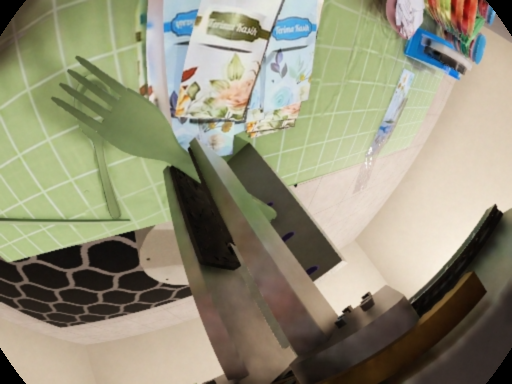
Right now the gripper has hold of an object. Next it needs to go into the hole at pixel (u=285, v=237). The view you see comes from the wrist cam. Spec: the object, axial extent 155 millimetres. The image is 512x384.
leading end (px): (272, 219)
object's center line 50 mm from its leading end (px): (234, 194)
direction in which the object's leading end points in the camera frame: [0.51, 0.39, 0.77]
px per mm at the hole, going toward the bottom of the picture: 1.2
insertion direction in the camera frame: [0.48, 0.35, 0.80]
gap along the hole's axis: 19 mm
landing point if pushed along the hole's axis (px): (281, 224)
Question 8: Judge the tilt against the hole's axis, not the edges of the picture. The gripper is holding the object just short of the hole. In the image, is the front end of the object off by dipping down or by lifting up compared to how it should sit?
down
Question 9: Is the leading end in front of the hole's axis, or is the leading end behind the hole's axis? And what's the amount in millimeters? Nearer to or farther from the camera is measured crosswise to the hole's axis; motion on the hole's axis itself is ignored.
behind, 10 mm
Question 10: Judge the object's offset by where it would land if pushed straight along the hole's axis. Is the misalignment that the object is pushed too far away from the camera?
Yes
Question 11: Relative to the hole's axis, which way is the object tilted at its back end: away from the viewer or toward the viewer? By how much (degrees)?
away, 3°
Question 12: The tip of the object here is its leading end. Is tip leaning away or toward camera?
toward
